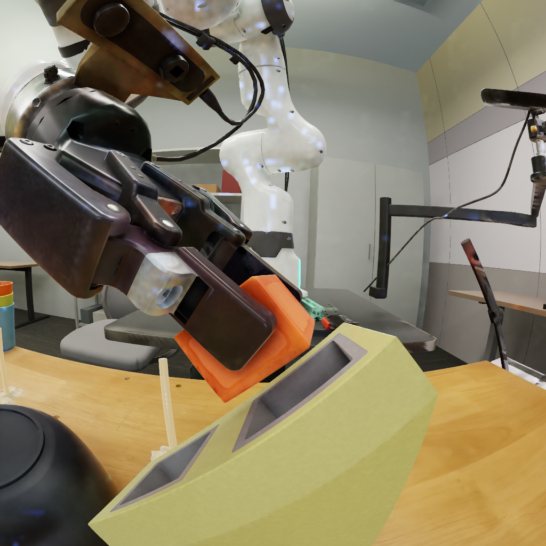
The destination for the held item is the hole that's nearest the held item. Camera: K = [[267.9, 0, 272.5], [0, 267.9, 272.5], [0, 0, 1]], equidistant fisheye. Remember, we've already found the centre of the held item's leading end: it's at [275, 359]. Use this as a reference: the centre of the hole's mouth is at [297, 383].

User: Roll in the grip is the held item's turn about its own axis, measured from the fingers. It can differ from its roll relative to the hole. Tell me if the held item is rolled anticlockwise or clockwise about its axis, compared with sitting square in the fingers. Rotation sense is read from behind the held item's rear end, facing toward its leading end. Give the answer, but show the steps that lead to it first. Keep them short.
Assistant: Across its leading end, its midline runs from [239, 383] to [314, 331]
Square in the fingers, that would run from [241, 381] to [313, 333]
So it's rolled about 8° anticlockwise
Answer: Anticlockwise

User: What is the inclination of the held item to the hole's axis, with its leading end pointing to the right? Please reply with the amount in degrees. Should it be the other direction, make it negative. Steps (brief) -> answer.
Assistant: Leading end at [275, 359]
10 mm back along its center line: [259, 339]
If it were straight, that would be at [258, 340]
The difference has a component of 0.5 px to the right
At about 2.59 px/mm, that's 0.5 / 2.59 = 0.2 mm
Its rear end leans asin(0.2 / 10) = 1° that way, so its leading end points to the left
Answer: -1

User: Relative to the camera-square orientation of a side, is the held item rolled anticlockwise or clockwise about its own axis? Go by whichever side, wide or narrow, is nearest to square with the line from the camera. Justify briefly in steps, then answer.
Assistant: Across its leading end, its midline runs from [239, 383] to [314, 331]
Square to the camera, that would run from [236, 389] to [312, 329]
So it's rolled about 20° clockwise
Answer: Clockwise

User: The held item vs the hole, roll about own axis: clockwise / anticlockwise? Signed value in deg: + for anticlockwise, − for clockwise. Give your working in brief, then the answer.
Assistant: Across its leading end, its midline runs from [239, 383] to [314, 331]
Matched to the hole, that would run from [237, 387] to [314, 330]
So it's rolled about 11° clockwise
Answer: -11

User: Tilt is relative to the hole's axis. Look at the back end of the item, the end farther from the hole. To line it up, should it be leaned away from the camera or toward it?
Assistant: Away

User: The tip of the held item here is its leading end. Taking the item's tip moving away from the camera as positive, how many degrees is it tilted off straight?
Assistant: 3°

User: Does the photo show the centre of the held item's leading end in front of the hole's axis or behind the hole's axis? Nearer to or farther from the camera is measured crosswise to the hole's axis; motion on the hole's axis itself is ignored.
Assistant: Behind

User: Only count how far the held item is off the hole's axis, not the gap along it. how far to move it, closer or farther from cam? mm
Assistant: closer, 7.2 mm
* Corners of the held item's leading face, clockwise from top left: [251, 368], [315, 321], [312, 346], [223, 404]
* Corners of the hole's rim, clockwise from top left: [259, 398], [333, 340], [355, 357], [243, 440]
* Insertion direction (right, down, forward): [0.64, 0.76, -0.14]
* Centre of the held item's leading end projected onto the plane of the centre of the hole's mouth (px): [293, 381]
